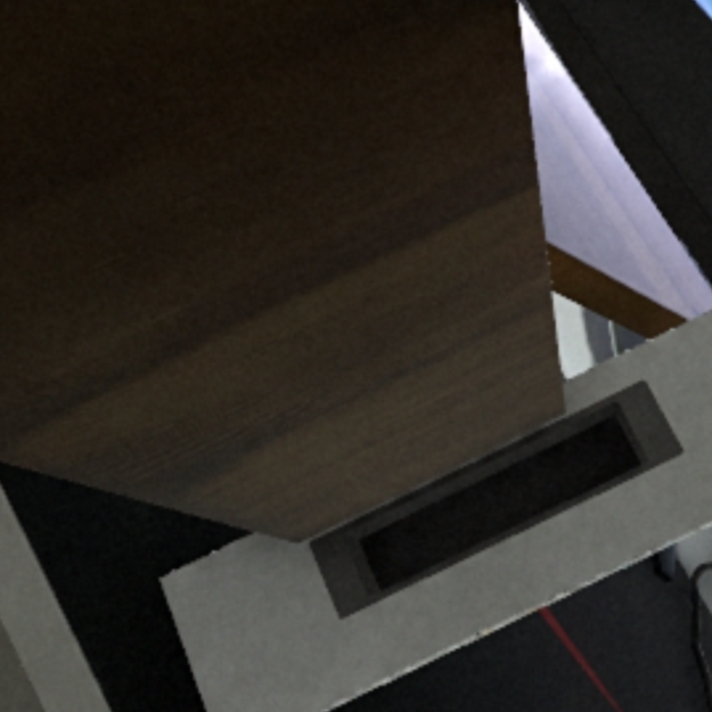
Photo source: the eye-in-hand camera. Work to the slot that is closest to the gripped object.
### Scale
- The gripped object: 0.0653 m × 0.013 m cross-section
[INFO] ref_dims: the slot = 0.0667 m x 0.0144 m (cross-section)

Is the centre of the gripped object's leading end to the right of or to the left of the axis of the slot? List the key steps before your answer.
Leading end at (419, 451), slot at (493, 498)
Gap along the axis ≈ 1.7 mm
Pushed straight in, it lands at (420, 452)
Its miss has a component of 72.5 px to the left
Scale that way ≈ 4.57 px/mm
Offset = 72.5 / 4.57 = 15.9 mm
Final answer: Left

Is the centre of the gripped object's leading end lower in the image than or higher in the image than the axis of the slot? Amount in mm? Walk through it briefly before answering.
Leading end at (419, 451), slot at (493, 498)
Gap along the axis ≈ 1.7 mm
Pushed straight in, it lands at (420, 452)
Its miss has a component of 46.8 px toward the top of the picture
Scale that way ≈ 4.67 px/mm
Offset = 46.8 / 4.67 = 10.0 mm
Final answer: 10.0 mm higher

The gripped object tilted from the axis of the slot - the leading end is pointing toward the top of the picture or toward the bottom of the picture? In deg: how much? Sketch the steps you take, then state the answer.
Leading end at (419, 451)
50 mm back along its center line: (381, 413)
If it were straight, that would be at (381, 415)
The difference has a component of 2.9 px toward the top of the picture
At about 5.59 px/mm, that's 2.9 / 5.59 = 0.5 mm
Its tail end leans asin(0.5 / 50) = 1° that way, so its leading end points toward the bottom of the picture
Final answer: 1° down

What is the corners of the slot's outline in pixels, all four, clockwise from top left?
(341, 534), (617, 400), (649, 461), (368, 597)

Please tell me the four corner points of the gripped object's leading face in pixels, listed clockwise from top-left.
(274, 489), (539, 360), (567, 413), (296, 544)

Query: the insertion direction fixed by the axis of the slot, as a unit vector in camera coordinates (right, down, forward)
[0.17, 0.32, 0.93]
